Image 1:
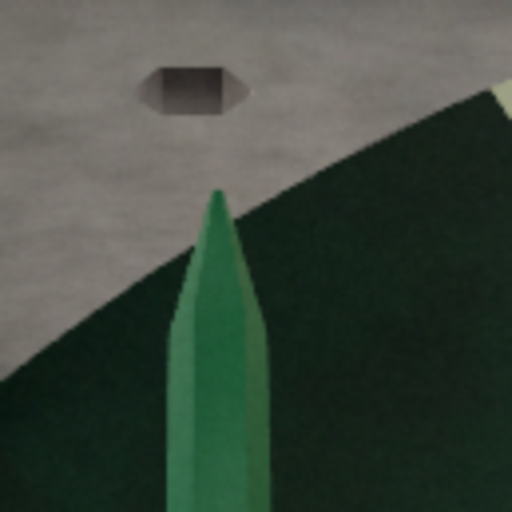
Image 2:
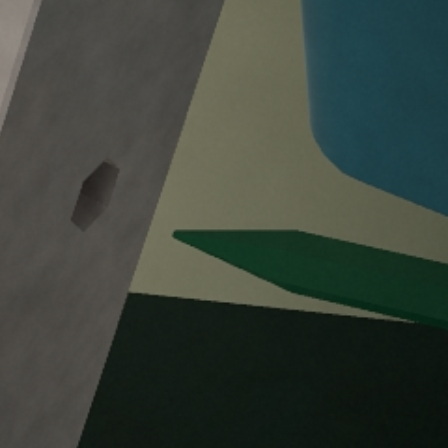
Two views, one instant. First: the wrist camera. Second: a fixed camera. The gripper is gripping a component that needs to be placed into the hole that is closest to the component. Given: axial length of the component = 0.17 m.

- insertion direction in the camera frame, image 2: [-0.79, -0.41, 0.45]
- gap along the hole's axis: 10 mm
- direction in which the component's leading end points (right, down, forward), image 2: [-0.72, -0.17, 0.67]
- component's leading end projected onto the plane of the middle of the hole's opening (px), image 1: (216, 106)
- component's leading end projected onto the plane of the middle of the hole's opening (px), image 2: (105, 199)
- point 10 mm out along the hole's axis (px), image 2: (168, 230)
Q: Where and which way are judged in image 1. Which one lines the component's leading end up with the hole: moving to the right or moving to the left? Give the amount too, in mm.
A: 2 mm left
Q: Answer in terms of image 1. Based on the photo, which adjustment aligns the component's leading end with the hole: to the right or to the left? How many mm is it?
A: 2 mm left
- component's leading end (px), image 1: (217, 192)
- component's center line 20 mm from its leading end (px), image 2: (316, 266)
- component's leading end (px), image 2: (174, 234)
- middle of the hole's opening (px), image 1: (191, 92)
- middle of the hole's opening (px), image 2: (95, 194)
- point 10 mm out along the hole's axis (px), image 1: (192, 184)
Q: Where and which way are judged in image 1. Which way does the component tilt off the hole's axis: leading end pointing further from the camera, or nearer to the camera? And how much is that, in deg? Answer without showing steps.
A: 19° further
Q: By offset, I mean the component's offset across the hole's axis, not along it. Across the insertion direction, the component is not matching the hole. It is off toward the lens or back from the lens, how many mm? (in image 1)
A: Back from the lens, 3 mm.
